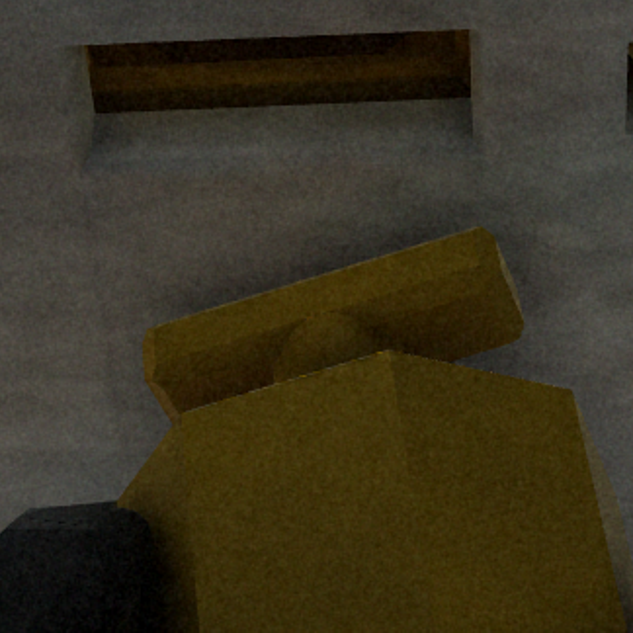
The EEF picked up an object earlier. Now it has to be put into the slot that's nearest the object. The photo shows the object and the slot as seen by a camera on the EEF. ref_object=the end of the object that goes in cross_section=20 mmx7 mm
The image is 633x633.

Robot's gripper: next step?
Tilt the object's tail end 7 deg left and 2 deg to the near side, pivoting on its leading end. Roll it 14 deg clockwise, as seen from its tail end. Move the object 3.2 mm left and 8.0 mm to the near side. Then slide it straight in.

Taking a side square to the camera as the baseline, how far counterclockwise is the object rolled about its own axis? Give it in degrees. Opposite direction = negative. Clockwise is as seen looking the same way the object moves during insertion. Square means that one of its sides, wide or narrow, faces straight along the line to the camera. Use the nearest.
12

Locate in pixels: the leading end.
(329, 302)

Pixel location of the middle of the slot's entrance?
(276, 104)

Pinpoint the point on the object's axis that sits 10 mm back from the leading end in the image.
(351, 453)

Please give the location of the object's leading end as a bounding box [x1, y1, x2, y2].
[134, 210, 518, 389]

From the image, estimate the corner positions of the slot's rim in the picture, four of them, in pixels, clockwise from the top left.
(69, 54), (470, 37), (473, 151), (88, 168)

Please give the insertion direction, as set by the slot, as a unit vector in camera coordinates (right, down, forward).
[-0.07, -0.63, 0.78]

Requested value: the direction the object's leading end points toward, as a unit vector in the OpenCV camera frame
[-0.19, -0.65, 0.73]

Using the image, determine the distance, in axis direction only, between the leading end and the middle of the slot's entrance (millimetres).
7.3

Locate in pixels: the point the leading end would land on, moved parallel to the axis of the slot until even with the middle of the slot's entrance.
(330, 204)

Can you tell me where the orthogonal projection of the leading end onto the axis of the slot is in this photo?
(272, 201)
